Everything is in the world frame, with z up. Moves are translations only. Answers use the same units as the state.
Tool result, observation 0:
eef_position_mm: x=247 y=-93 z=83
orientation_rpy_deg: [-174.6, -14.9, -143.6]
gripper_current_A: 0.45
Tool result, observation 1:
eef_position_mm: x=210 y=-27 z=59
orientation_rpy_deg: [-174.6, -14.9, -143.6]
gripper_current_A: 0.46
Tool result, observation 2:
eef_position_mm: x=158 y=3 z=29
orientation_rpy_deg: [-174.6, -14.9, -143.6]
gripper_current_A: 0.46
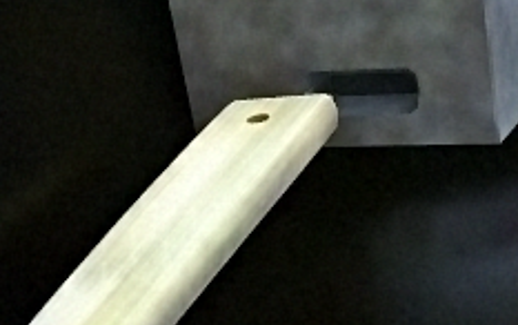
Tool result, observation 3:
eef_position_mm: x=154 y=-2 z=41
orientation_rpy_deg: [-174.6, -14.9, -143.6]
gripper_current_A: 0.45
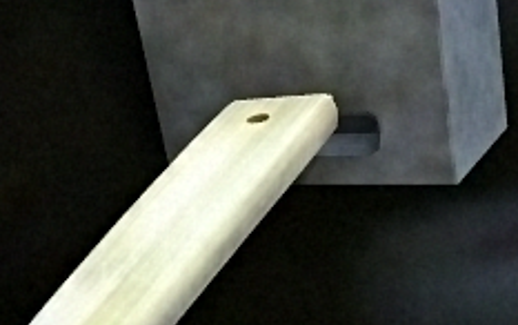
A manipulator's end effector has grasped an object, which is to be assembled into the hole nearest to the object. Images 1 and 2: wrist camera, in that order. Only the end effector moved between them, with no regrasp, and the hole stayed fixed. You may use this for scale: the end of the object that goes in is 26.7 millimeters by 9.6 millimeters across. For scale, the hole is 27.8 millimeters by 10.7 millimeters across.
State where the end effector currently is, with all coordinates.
x=154 y=-2 z=41
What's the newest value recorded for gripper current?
0.45 A
